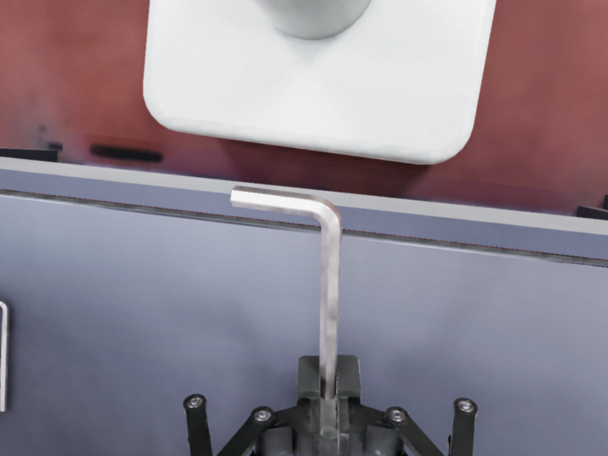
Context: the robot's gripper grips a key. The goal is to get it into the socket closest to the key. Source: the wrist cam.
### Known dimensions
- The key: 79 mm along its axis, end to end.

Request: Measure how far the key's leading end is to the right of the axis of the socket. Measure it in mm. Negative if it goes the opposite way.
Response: -2.3
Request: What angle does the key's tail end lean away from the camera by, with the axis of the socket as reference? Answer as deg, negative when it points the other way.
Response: -12
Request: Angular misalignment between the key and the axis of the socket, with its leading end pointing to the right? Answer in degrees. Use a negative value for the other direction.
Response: 3
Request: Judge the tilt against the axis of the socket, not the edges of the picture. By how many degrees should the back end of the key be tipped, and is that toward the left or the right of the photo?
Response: 3°, toward the right.
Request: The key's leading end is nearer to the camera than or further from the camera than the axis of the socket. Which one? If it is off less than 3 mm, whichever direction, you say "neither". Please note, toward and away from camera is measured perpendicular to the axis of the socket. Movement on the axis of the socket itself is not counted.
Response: nearer
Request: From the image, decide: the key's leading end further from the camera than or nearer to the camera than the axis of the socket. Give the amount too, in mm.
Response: 4.8 mm nearer
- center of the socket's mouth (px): (329, 432)
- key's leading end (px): (327, 394)
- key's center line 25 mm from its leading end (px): (328, 343)
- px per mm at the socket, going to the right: 2.6
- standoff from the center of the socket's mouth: 21.3 mm
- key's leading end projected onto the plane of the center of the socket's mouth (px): (322, 441)
